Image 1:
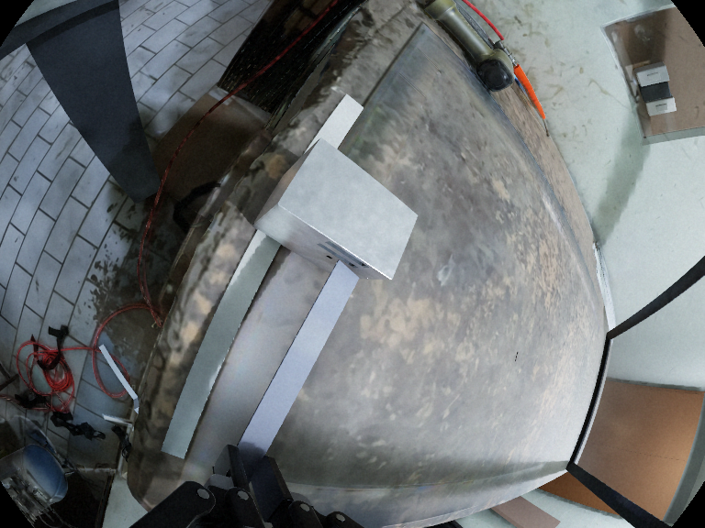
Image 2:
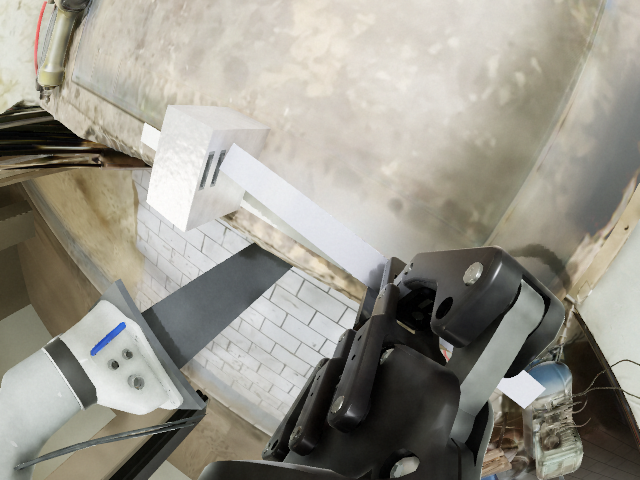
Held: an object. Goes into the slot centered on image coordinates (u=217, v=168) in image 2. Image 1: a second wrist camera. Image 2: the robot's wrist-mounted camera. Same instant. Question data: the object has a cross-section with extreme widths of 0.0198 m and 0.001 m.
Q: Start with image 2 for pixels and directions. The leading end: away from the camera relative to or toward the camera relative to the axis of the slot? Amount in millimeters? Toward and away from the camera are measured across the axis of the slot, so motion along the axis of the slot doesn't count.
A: Toward, 3 mm

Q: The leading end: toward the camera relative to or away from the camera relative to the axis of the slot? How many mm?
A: Toward, 3 mm

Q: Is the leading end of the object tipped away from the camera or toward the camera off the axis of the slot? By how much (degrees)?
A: Away, 1°

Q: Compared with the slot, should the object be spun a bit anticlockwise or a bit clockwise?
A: anticlockwise

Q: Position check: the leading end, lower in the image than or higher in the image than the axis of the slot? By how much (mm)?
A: Higher, 10 mm

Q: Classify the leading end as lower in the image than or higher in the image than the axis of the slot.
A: Higher

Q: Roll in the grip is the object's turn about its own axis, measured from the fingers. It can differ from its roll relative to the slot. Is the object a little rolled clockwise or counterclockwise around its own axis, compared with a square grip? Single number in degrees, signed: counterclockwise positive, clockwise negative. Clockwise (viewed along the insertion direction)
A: -11

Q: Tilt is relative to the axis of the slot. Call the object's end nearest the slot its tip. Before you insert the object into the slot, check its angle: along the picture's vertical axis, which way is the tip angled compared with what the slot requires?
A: Up

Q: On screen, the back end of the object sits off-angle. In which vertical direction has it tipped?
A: Down
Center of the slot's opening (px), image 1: [338, 256]
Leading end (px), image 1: [349, 269]
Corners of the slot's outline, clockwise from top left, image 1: [319, 246], [323, 245], [355, 266], [351, 266]
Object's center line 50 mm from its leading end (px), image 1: [308, 344]
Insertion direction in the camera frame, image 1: [0.41, -0.87, 0.27]
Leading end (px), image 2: [226, 156]
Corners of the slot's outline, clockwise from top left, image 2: [220, 153], [225, 152], [215, 183], [210, 184]
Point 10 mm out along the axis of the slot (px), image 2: [228, 175]
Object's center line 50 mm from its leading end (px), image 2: [282, 199]
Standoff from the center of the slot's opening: 3 mm
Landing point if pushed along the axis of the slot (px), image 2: [223, 154]
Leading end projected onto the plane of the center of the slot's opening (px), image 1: [350, 265]

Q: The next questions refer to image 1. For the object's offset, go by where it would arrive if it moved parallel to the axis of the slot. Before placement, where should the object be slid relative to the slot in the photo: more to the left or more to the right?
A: It should be slid more to the left.

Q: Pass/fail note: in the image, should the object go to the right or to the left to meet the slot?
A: To the left
